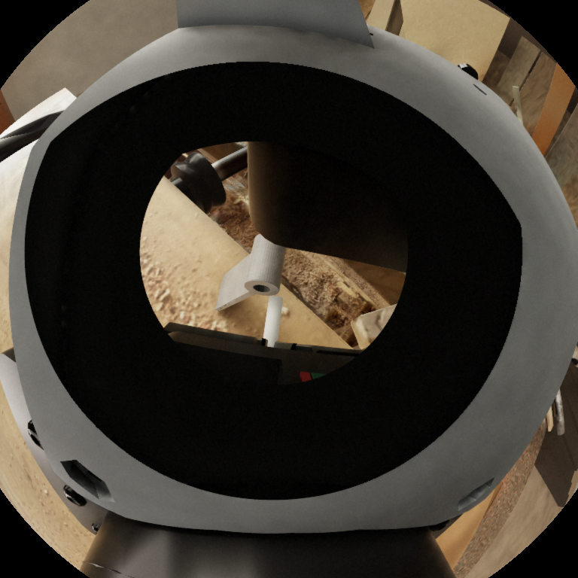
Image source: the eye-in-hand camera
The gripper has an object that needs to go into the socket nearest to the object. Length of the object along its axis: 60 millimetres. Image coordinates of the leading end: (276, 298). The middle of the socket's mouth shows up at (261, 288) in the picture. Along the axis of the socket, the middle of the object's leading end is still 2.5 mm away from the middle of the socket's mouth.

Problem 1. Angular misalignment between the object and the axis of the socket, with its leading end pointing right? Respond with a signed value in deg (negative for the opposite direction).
-1

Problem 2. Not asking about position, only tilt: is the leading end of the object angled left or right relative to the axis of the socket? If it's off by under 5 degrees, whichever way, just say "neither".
neither

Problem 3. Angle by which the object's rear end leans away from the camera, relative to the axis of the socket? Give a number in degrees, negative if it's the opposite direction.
5

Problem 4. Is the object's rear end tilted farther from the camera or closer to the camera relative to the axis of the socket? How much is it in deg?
Farther, 5 degrees

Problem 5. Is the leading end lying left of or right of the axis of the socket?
Right

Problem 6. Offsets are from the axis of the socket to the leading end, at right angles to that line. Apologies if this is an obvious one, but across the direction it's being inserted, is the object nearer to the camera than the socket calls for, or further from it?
further

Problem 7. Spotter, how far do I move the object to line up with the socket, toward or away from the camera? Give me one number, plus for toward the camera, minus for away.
+3.7 mm
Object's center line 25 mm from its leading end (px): (269, 343)
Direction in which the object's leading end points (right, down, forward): [0.12, -0.94, 0.33]
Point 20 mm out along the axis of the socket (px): (255, 324)
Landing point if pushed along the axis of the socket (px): (276, 293)
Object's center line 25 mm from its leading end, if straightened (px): (269, 342)
